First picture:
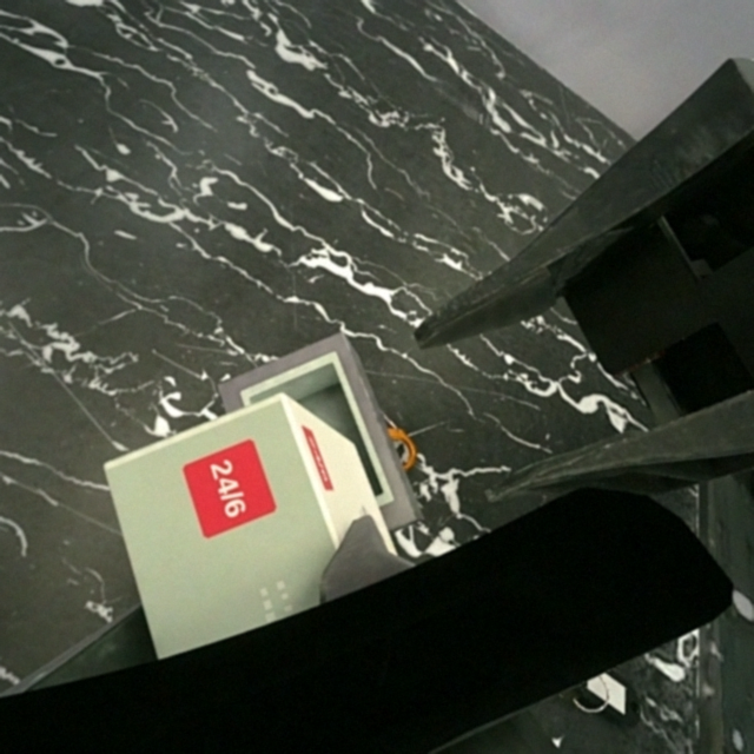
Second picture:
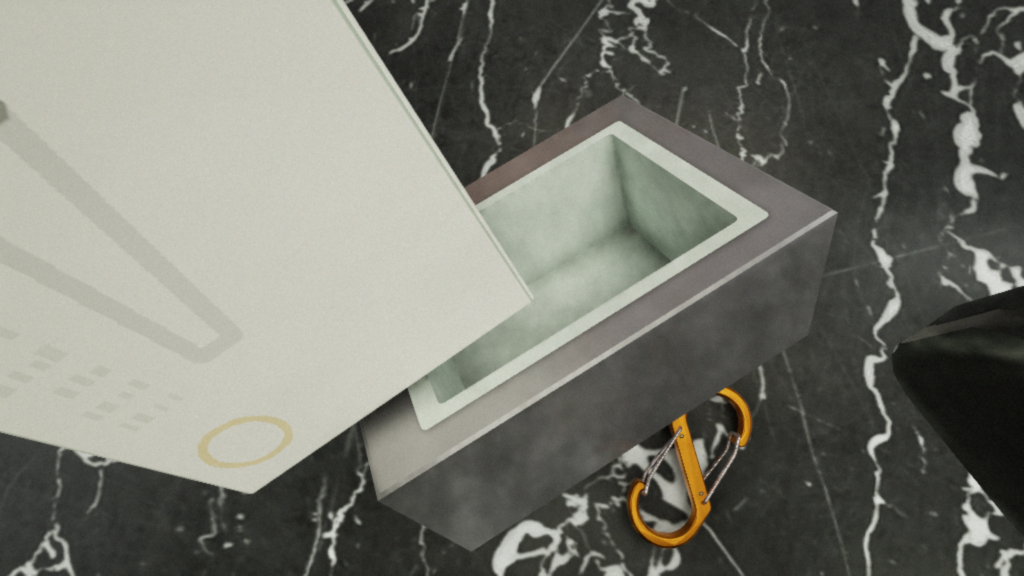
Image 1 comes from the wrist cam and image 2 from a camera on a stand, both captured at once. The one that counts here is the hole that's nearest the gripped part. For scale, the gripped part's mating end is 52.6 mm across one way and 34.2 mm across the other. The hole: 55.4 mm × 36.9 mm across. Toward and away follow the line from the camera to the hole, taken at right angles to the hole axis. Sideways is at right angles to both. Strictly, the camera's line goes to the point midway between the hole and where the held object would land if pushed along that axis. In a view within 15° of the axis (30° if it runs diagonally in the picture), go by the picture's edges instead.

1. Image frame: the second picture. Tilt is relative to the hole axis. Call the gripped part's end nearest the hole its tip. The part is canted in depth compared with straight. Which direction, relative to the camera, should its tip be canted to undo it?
Toward the camera
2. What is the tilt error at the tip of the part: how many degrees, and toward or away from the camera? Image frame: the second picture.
3° away from the camera
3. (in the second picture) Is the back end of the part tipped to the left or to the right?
left
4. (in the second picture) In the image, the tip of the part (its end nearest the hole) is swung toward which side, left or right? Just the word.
right
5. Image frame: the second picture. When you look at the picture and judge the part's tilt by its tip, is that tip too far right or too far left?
The tip is too far right.
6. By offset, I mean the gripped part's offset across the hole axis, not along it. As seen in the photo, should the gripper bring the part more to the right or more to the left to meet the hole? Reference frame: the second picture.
It should bring it more to the right.
